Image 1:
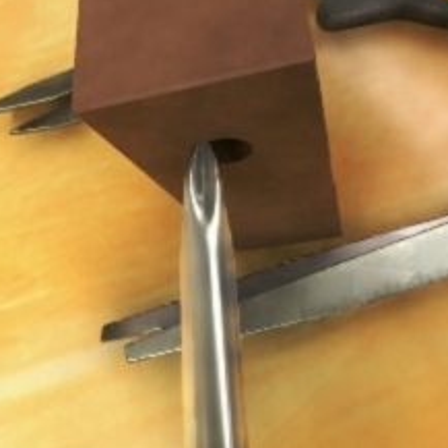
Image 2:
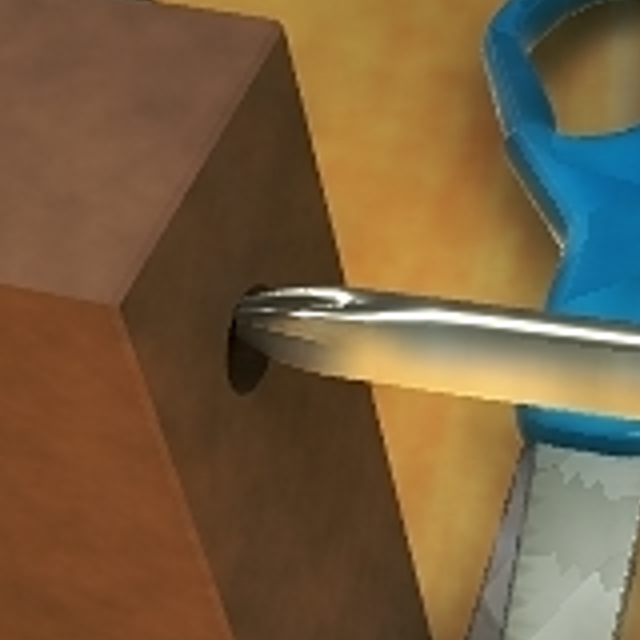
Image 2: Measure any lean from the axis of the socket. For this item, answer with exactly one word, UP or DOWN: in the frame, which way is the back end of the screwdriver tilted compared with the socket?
UP
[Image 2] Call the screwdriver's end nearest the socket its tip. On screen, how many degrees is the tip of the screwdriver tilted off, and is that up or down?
3°, down
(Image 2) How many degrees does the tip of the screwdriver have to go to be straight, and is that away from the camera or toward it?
3°, toward the camera
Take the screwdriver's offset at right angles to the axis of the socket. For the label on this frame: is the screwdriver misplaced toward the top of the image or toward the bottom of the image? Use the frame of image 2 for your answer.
Top
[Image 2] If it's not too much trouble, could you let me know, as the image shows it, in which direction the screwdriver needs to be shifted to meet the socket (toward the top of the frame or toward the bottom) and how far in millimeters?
Toward the bottom of the frame, 1 mm
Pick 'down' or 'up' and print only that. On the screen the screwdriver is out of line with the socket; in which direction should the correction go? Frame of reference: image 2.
down
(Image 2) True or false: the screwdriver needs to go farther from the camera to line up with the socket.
True
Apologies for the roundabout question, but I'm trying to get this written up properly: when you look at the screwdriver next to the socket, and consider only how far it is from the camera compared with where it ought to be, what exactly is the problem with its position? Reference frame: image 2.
It's too close to the camera
